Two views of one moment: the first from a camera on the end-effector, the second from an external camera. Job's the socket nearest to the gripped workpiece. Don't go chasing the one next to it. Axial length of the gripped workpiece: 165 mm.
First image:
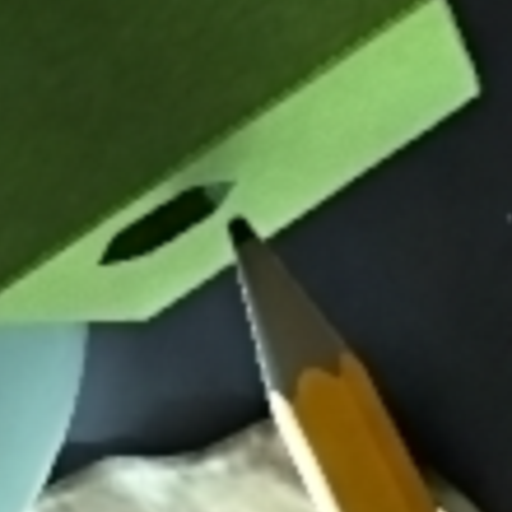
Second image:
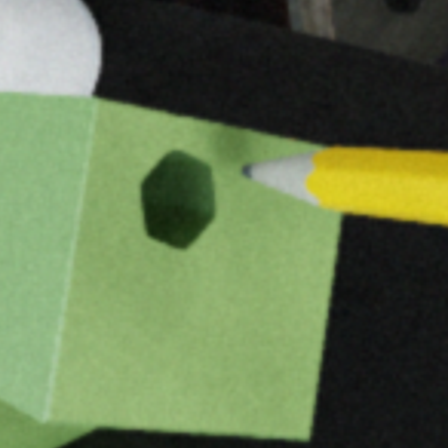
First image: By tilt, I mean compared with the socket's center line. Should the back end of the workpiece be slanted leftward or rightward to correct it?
It should be slanted rightward.
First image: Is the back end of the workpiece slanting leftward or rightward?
It slants leftward.
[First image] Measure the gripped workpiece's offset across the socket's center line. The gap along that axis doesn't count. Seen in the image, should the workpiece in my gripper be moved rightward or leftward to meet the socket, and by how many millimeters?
Leftward, 5 mm
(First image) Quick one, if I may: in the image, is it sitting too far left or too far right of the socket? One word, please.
right
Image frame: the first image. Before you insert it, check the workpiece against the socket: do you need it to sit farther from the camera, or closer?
Farther
